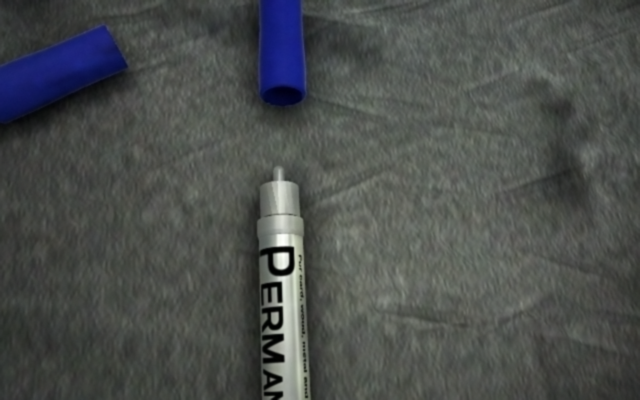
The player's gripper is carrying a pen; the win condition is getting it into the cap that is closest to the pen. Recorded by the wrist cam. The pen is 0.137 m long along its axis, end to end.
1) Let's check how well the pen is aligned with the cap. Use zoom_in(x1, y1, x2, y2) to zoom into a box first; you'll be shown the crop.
zoom_in(100, 70, 370, 340)
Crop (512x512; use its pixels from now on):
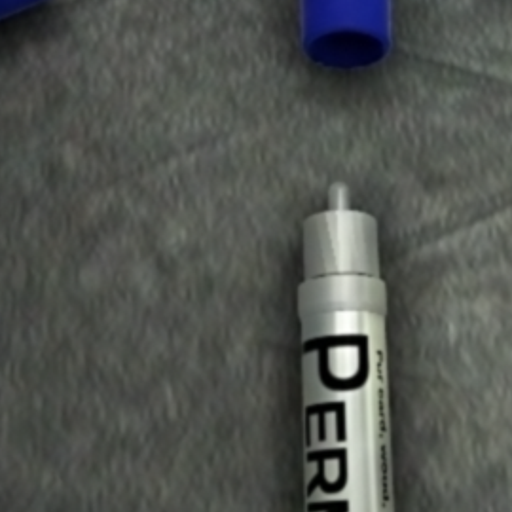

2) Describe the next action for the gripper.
Tilt the pen's tail end 3° further from the camera, pivoting on its leading end. Shift the pen 2.0 mm to the right. Then push it straight in.

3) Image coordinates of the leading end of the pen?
(338, 182)

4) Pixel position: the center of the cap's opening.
(346, 50)

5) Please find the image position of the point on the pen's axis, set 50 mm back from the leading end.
(348, 469)

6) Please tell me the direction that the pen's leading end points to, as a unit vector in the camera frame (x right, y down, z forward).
[-0.06, -0.95, 0.31]

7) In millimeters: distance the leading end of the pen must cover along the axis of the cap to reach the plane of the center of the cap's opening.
26.0 mm

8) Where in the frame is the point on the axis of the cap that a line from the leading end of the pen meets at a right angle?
(349, 182)

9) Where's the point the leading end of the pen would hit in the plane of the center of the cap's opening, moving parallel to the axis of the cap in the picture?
(336, 50)

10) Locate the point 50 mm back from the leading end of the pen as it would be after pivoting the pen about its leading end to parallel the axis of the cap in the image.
(344, 470)

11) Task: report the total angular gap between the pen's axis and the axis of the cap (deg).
3°
